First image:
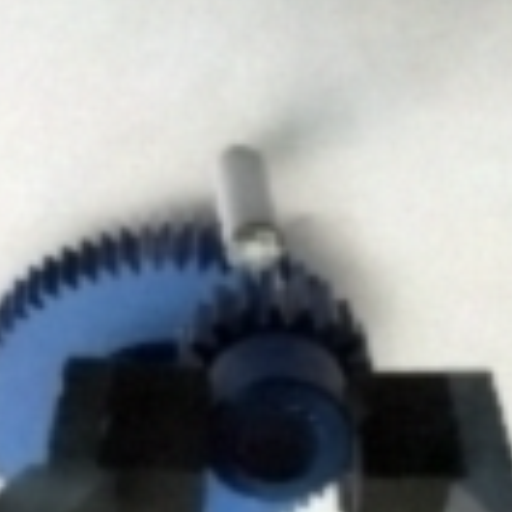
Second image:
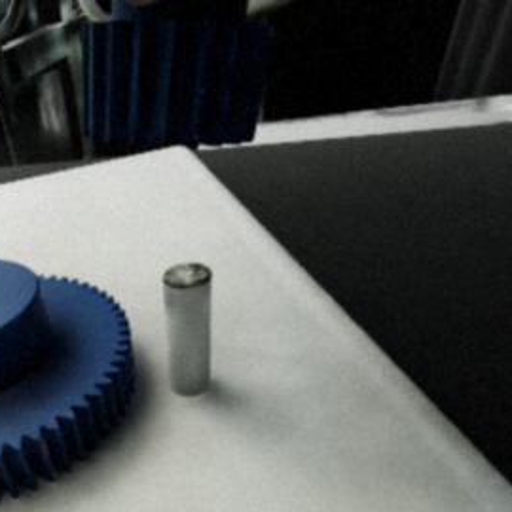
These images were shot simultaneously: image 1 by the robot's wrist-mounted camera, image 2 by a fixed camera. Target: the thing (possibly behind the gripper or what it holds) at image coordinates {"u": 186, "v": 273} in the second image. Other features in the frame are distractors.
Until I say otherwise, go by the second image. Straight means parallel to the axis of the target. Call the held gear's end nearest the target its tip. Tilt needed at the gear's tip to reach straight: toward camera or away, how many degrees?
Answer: Away, 8°

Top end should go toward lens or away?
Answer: toward

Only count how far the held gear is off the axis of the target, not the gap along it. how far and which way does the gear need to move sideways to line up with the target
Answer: 2 mm right

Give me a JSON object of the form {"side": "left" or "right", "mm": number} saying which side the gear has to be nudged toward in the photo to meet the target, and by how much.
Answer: {"side": "right", "mm": 2}

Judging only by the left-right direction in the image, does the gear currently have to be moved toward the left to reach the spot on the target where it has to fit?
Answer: No

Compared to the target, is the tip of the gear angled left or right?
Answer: Left.

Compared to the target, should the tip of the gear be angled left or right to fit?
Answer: Right.
